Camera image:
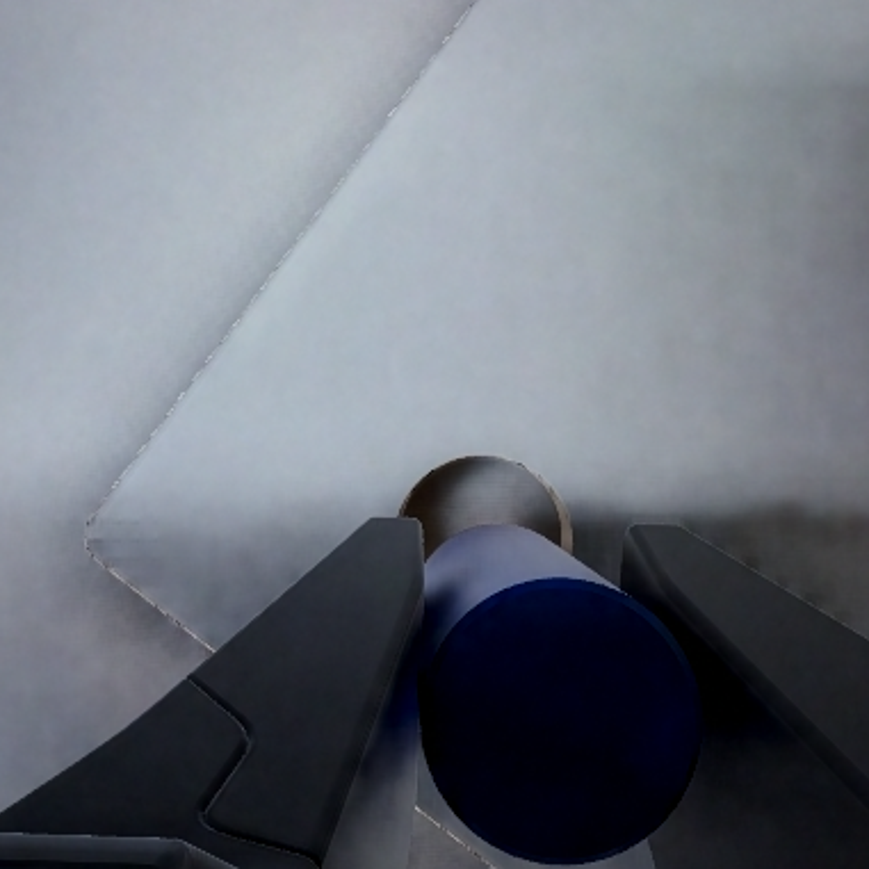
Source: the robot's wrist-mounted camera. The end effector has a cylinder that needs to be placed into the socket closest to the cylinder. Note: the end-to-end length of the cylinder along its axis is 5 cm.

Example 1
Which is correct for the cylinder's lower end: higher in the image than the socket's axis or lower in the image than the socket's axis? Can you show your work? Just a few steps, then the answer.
Leading end at (498, 610), socket at (482, 545)
Gap along the axis ≈ 2.2 mm
Pushed straight in, it lands at (497, 607)
Its miss has a component of 62.8 px toward the bottom of the picture
Scale that way ≈ 10.69 px/mm
Offset = 62.8 / 10.69 = 5.9 mm
So: Lower

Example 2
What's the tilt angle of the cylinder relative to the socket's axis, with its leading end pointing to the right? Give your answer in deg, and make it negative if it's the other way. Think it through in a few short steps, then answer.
Leading end at (498, 610)
30 mm back along its center line: (527, 662)
If it were straight, that would be at (509, 664)
The difference has a component of 18.5 px to the right
At about 14.09 px/mm, that's 18.5 / 14.09 = 1.3 mm
Its back end leans asin(1.3 / 30) = 2° that way, so its leading end points to the left
So: -2
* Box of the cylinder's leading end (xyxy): [411, 523, 585, 699]
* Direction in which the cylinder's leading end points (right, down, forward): [0.02, 0.08, 1.00]
